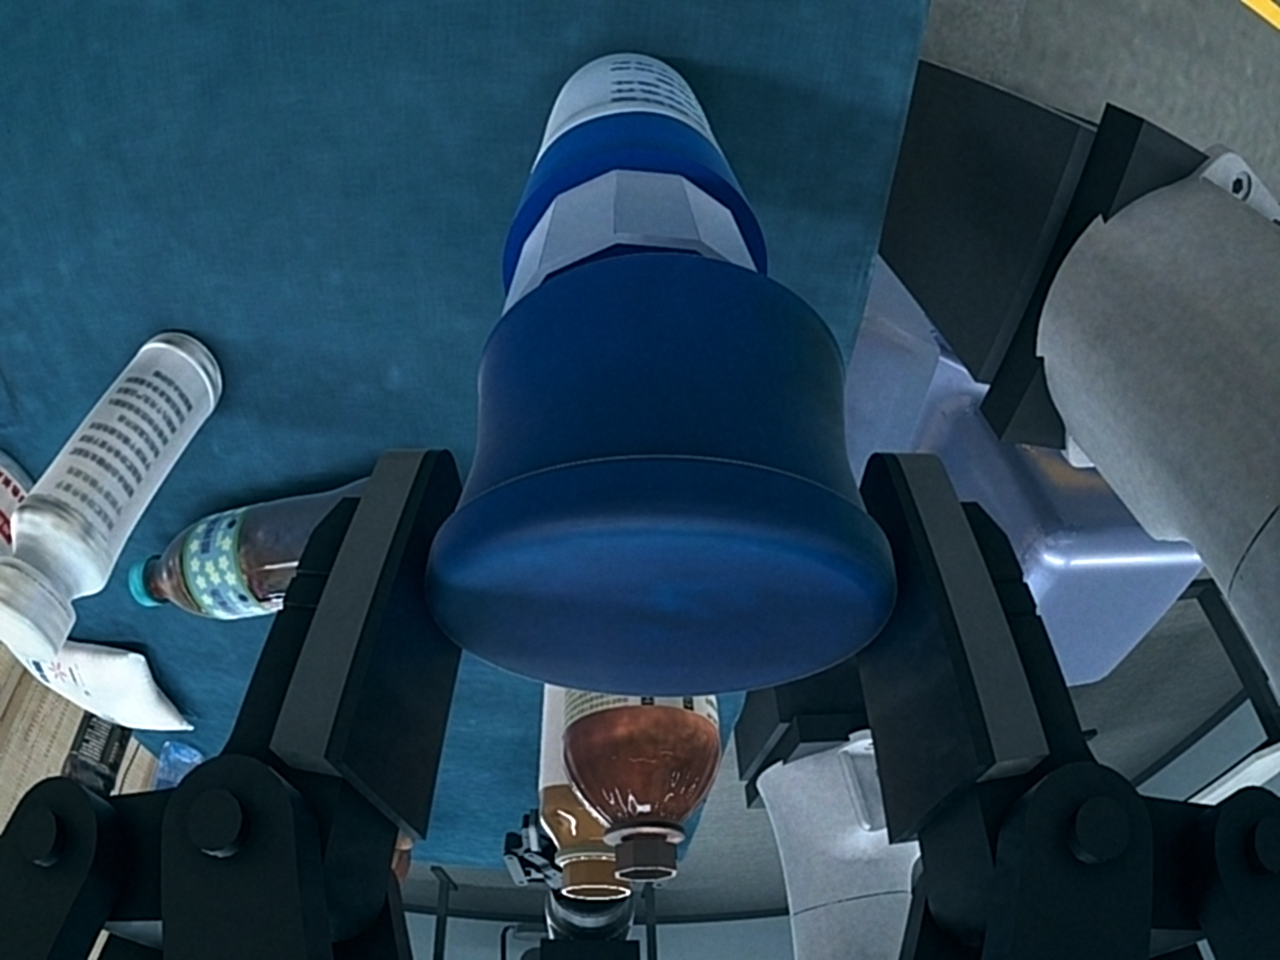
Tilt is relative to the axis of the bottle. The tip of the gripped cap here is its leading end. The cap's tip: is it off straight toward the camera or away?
Toward, by 13°.
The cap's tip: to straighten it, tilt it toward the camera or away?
Away, by 13°.
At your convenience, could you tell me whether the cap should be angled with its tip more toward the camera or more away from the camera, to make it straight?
Away
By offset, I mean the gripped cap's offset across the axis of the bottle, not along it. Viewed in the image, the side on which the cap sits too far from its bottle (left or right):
Right
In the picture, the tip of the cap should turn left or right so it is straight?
left
